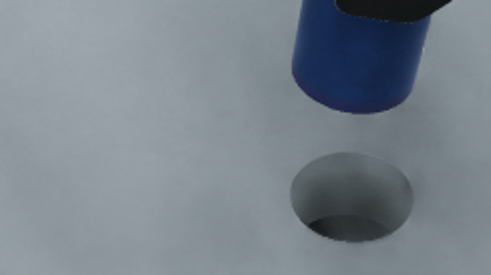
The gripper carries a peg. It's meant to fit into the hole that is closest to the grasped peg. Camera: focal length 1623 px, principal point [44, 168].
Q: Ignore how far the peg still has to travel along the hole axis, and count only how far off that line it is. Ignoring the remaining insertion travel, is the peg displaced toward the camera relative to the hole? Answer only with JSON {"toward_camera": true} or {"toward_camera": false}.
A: {"toward_camera": false}
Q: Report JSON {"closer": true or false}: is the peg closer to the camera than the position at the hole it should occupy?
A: {"closer": false}
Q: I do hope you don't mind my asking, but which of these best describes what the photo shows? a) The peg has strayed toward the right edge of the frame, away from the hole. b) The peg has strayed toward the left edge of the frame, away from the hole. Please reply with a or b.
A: b
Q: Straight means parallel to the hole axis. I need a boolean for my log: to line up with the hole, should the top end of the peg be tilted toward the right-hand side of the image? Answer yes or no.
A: no
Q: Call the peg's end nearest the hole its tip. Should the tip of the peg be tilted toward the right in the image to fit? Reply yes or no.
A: yes
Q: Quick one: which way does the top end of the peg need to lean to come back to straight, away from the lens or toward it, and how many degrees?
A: Toward the lens, 2.4°
